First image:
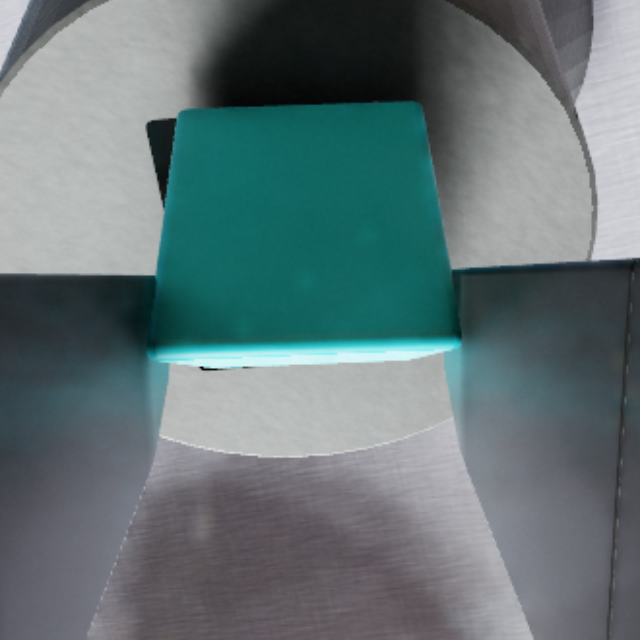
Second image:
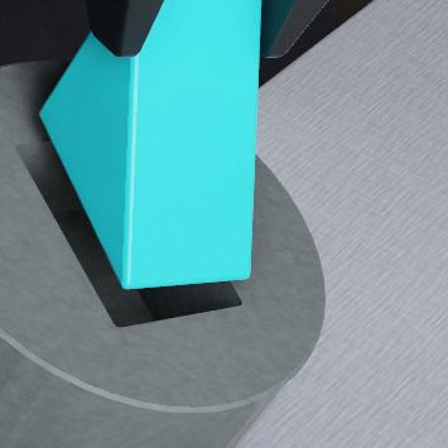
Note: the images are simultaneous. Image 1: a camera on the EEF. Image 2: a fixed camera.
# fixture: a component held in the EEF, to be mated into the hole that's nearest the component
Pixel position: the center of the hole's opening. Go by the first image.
[284, 247]

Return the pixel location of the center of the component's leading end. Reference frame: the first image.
[306, 239]

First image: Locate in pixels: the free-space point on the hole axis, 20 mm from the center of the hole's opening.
[281, 353]

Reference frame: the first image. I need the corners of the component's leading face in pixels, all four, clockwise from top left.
[176, 105], [422, 97], [414, 351], [207, 360]

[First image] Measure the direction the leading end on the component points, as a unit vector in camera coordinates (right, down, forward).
[-0.05, -0.62, 0.79]

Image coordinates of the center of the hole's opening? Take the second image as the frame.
[129, 225]

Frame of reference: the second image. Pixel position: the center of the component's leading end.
[142, 197]

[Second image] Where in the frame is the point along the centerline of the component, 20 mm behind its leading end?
[192, 127]

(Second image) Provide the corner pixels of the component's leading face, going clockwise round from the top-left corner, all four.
[35, 113], [161, 110], [248, 281], [121, 292]

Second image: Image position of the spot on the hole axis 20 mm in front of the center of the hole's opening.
[177, 155]

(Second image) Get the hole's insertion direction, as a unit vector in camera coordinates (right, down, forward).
[-0.51, 0.66, 0.55]

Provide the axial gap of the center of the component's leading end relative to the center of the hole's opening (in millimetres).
3

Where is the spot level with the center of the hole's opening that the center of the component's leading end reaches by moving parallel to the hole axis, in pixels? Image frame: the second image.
[134, 208]

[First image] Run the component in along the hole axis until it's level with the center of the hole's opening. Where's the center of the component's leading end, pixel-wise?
[306, 224]

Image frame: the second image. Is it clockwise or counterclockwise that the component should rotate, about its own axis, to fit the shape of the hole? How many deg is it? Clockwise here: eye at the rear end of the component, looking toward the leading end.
4 degrees counterclockwise

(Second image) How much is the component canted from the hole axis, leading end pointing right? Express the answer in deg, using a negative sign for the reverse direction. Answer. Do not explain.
-1

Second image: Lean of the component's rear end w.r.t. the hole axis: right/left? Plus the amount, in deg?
1 degree right

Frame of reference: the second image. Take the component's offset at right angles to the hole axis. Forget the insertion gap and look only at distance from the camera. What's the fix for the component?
Move it toward the camera.

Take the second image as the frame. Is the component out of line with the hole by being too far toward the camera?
No

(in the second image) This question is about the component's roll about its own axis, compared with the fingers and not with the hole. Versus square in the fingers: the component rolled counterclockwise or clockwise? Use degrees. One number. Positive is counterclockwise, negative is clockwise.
1

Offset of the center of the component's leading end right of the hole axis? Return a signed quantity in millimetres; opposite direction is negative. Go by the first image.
3

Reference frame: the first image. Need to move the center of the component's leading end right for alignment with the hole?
No

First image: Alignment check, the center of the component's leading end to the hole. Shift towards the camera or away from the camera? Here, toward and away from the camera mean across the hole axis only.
Away

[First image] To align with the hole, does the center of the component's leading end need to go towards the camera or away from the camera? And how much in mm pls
4 mm away
